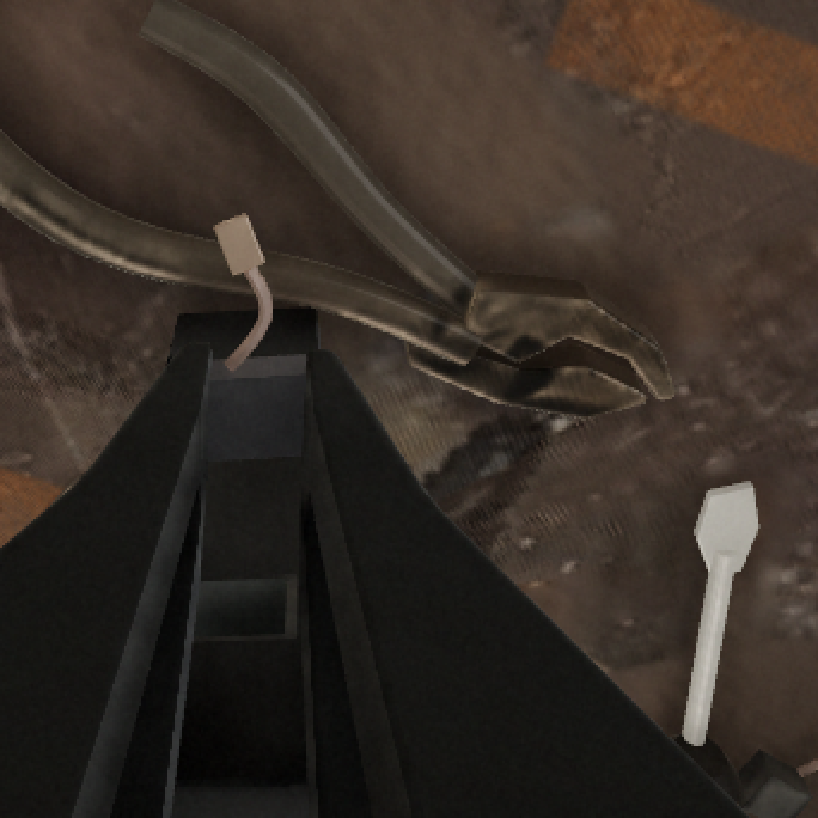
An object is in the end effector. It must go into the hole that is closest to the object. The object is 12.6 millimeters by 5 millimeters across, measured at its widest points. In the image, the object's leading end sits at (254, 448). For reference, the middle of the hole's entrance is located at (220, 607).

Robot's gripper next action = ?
Swing the object's tail end 7° to the left and 6° toward the viewer, pivoting on its leading end. Roll it 12° clockwise, as seen from its tail end. Move the object 6.2 mm to the left. Then slide it straight in.
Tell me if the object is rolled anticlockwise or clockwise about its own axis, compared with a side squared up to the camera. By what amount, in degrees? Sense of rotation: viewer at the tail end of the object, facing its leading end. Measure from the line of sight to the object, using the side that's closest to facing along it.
Anticlockwise, 9°
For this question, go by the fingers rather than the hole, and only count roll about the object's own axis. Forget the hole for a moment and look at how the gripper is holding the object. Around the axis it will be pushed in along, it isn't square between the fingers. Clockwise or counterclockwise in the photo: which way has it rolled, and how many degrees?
counterclockwise, 10 degrees
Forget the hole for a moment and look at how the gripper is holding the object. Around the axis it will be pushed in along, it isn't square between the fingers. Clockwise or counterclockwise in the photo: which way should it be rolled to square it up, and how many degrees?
clockwise, 10 degrees
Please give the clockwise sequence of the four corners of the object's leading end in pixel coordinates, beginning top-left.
(199, 440), (302, 433), (311, 456), (203, 464)
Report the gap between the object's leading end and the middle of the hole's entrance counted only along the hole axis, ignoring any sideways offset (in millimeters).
20.9 mm
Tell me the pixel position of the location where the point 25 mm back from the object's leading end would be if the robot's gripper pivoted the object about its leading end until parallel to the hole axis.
(233, 252)
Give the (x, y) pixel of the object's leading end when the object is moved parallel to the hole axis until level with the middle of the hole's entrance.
(270, 593)
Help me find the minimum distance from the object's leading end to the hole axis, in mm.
6.3 mm
